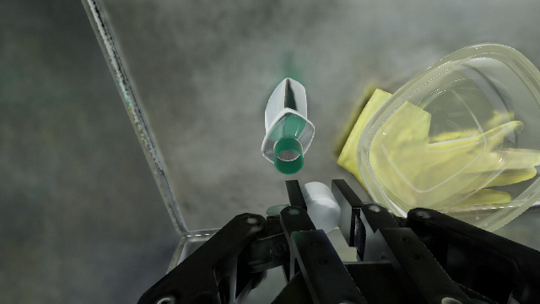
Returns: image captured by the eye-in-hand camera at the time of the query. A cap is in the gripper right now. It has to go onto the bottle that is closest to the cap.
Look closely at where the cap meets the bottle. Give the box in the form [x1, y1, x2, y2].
[250, 150, 370, 270]
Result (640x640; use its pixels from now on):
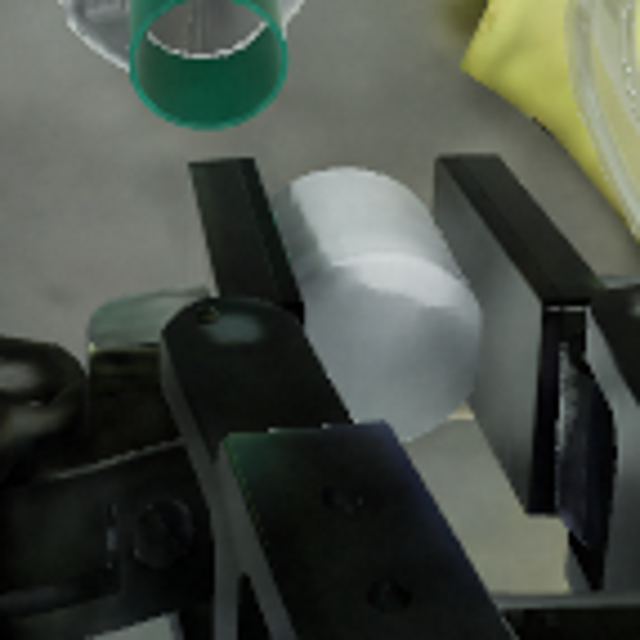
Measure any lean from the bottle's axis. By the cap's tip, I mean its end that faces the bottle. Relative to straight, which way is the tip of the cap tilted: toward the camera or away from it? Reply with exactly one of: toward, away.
away
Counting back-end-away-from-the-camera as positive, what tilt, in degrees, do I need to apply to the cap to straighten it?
8 degrees
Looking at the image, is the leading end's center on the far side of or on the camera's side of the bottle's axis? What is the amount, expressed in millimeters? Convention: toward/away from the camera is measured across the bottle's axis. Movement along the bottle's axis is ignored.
far side, 9.0 mm
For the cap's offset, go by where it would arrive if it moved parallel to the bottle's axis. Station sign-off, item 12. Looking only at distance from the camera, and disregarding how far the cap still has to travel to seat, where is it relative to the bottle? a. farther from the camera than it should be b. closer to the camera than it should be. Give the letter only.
a
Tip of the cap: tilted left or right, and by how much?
Left by 6°
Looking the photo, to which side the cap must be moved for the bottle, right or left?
Left
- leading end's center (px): (336, 261)
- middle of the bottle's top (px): (208, 63)
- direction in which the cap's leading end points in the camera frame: [-0.07, -0.35, 0.94]
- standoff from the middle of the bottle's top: 30.1 mm
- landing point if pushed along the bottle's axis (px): (310, 111)
